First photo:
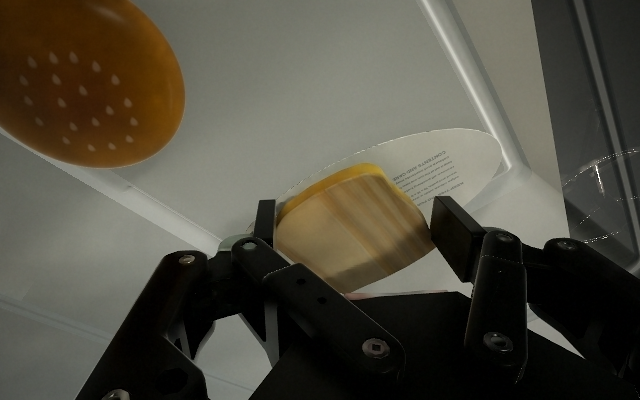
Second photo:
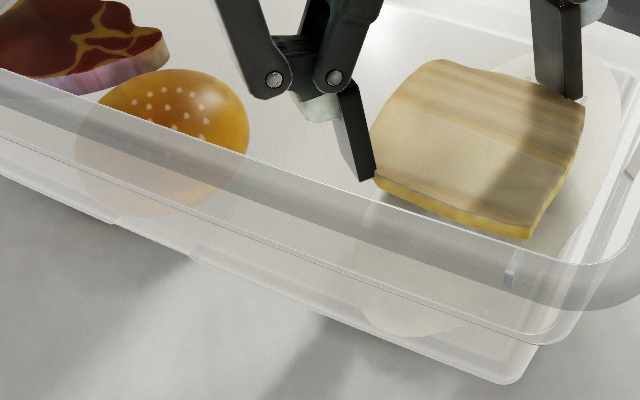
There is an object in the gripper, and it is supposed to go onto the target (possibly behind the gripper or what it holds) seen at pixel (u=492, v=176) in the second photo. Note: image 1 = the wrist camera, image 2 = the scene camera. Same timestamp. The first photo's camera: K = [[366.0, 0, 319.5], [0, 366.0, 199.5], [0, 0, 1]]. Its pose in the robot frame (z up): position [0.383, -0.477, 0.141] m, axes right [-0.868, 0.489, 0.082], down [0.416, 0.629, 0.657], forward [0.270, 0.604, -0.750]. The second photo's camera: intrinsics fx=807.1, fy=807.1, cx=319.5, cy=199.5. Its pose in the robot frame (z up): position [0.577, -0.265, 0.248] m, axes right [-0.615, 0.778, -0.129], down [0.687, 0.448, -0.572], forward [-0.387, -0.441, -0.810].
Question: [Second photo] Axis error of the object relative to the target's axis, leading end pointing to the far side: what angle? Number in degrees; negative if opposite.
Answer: 0

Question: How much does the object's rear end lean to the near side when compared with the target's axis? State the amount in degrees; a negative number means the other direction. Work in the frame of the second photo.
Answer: 0

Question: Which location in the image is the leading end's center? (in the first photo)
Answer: (352, 229)

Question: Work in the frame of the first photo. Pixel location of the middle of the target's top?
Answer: (360, 214)

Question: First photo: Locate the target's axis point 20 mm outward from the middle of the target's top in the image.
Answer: (366, 243)

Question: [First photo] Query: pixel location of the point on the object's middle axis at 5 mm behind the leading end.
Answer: (353, 236)

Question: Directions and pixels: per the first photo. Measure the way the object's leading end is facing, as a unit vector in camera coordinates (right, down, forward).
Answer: [-0.08, -0.65, 0.75]

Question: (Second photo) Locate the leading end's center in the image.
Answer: (471, 147)

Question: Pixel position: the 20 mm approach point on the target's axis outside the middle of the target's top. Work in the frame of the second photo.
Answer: (495, 141)

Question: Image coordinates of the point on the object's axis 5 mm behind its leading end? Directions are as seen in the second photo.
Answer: (471, 138)

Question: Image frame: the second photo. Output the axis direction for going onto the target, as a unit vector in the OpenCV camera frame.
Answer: [0.13, 0.57, 0.81]

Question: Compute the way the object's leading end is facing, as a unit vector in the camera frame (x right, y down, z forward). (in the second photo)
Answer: [0.13, 0.57, 0.81]

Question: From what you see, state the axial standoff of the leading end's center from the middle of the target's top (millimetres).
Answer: 15.0

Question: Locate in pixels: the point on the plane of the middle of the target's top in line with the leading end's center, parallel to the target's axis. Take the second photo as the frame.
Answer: (470, 173)

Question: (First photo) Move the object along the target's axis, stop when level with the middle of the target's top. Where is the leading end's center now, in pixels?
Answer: (347, 207)

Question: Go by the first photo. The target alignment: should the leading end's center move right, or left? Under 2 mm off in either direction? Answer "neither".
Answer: Right

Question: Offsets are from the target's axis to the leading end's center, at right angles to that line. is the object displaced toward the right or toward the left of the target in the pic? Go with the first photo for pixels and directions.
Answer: toward the left

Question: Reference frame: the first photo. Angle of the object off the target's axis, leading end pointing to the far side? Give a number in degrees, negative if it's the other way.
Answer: 0
